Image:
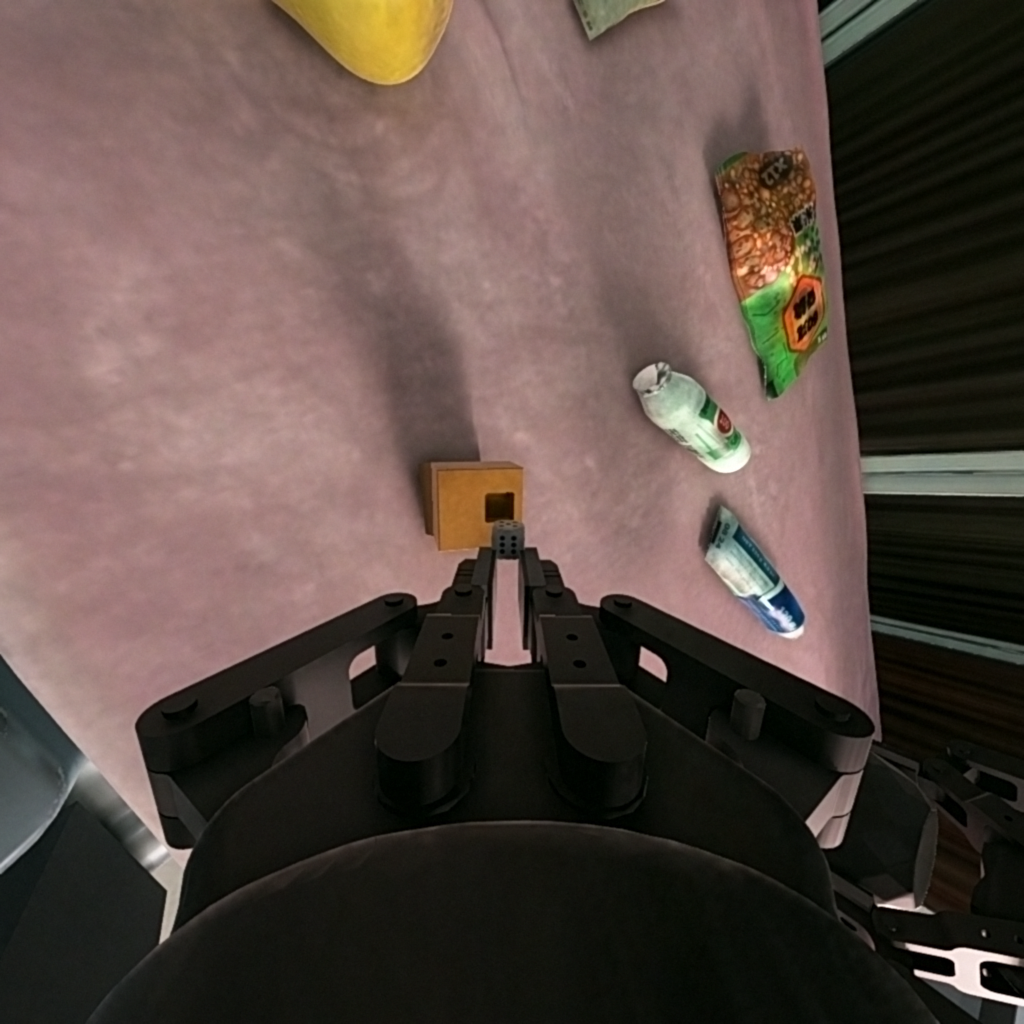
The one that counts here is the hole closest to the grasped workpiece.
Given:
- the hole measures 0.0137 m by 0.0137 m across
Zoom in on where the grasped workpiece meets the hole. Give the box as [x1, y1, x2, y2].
[440, 450, 540, 550]
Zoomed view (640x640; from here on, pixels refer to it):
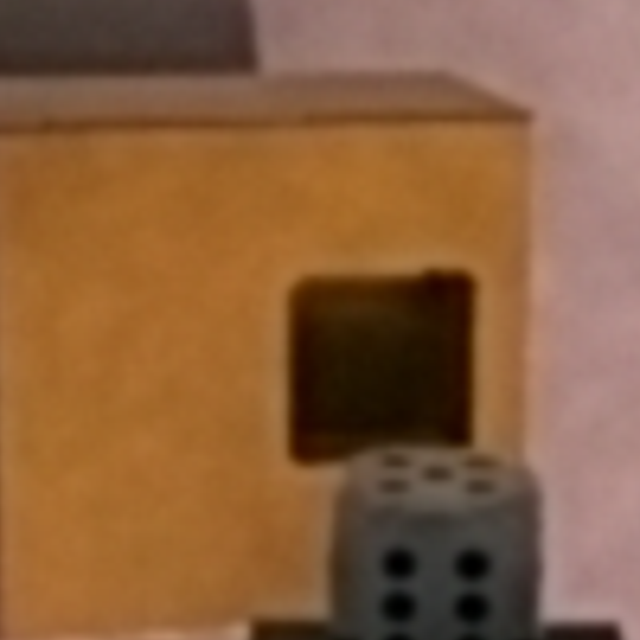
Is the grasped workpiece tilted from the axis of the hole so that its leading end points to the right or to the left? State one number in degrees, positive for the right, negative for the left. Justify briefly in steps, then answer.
Leading end at (436,541)
10 mm back along its center line: (435,594)
If it were straight, that would be at (482,592)
The difference has a component of 44.9 px to the left
At about 16.48 px/mm, that's 44.9 / 16.48 = 2.7 mm
Its back end leans asin(2.7 / 10) = 16° that way, so its leading end points to the right
Final answer: +16
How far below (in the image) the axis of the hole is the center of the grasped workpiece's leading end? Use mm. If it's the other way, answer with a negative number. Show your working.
Leading end at (436,541), hole at (382,368)
Gap along the axis ≈ 24.9 mm
Pushed straight in, it lands at (341,438)
Its miss has a component of 67.0 px toward the bottom of the picture
Scale that way ≈ 13.65 px/mm
Offset = 67.0 / 13.65 = 4.9 mm
Final answer: +4.9
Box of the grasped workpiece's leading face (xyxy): [336, 444, 538, 637]
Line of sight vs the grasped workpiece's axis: 18°
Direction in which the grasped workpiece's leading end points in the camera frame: [-0.01, -0.25, 0.97]
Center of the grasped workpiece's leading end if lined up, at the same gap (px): (483,462)
